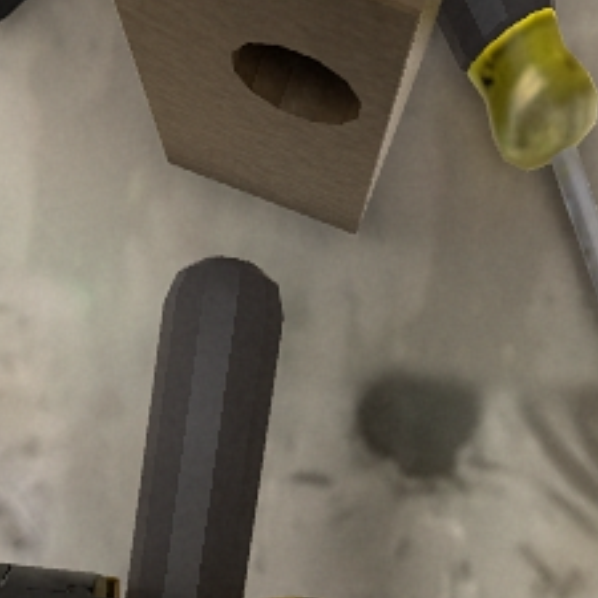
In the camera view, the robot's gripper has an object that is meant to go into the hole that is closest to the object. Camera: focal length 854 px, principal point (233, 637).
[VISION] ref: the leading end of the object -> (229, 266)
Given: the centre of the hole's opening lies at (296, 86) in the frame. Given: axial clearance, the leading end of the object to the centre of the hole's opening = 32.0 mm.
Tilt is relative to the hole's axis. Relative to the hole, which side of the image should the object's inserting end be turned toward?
Right

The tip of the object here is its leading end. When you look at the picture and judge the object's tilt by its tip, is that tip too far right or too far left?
The tip is too far left.

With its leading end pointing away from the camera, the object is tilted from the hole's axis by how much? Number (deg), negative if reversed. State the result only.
+6

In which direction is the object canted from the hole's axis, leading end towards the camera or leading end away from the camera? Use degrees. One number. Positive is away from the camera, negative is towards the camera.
+6

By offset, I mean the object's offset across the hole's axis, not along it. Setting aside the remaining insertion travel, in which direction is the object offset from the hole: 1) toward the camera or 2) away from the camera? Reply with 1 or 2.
2
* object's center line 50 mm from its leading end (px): (199, 525)
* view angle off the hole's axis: 68 deg
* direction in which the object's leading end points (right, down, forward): [0.12, -0.99, -0.11]
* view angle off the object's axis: 73 deg
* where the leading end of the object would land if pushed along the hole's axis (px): (290, 95)
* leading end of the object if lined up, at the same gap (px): (234, 262)
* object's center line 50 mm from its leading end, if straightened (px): (143, 511)
